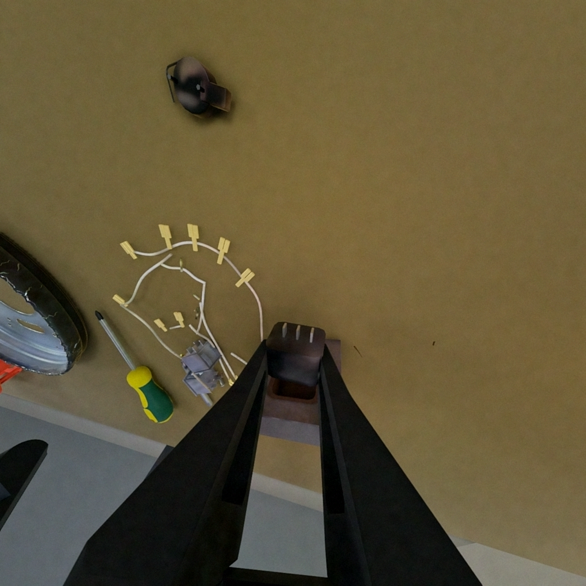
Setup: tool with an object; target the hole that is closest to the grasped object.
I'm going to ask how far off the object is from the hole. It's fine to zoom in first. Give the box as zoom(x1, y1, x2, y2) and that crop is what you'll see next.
zoom(210, 320, 400, 510)
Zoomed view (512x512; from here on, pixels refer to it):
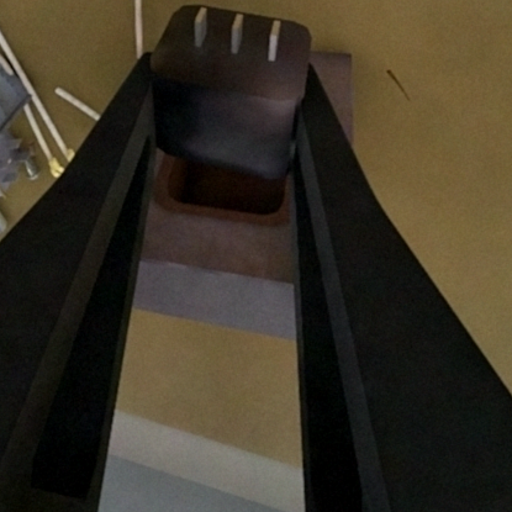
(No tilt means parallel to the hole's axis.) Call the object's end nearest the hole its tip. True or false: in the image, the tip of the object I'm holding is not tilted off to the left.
False
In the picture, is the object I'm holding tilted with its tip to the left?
Yes
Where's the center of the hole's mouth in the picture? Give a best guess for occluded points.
x=229, y=166
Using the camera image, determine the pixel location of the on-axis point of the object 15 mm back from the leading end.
x=232, y=70
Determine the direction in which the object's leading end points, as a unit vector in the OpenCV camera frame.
[-0.02, 0.87, 0.50]
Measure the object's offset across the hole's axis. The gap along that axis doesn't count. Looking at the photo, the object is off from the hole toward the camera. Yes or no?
Yes
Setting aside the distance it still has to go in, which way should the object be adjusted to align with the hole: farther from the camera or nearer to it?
Farther
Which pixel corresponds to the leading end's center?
x=230, y=122
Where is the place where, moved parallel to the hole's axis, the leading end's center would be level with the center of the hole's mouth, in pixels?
x=240, y=222
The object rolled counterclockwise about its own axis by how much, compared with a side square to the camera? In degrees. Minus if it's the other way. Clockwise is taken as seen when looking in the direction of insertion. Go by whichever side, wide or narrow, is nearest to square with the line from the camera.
-11.4
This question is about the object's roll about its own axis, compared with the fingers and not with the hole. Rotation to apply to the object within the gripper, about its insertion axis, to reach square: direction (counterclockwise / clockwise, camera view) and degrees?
counterclockwise, 10.5°
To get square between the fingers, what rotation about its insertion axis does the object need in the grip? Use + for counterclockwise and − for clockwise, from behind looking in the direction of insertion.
10.5°
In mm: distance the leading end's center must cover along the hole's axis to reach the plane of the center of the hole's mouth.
36.1 mm
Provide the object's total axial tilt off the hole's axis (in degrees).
5.6
